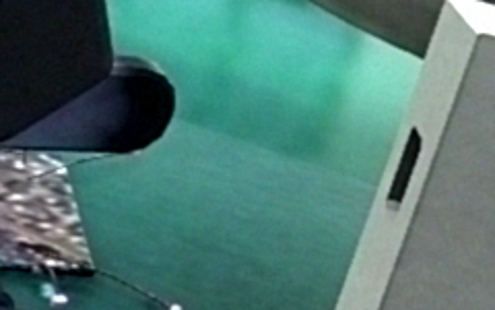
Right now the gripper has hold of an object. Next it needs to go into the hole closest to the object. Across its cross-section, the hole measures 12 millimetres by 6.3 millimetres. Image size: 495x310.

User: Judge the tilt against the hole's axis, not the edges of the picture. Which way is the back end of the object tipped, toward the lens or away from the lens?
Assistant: Toward the lens
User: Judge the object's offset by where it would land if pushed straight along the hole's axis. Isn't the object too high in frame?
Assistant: Yes
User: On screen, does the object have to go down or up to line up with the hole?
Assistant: Down
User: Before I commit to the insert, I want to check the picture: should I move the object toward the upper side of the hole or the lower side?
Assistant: Move it toward the lower side in the picture.
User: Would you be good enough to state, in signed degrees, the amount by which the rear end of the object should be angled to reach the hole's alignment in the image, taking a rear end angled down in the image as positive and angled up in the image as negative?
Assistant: -8°
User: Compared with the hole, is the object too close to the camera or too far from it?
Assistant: Too far
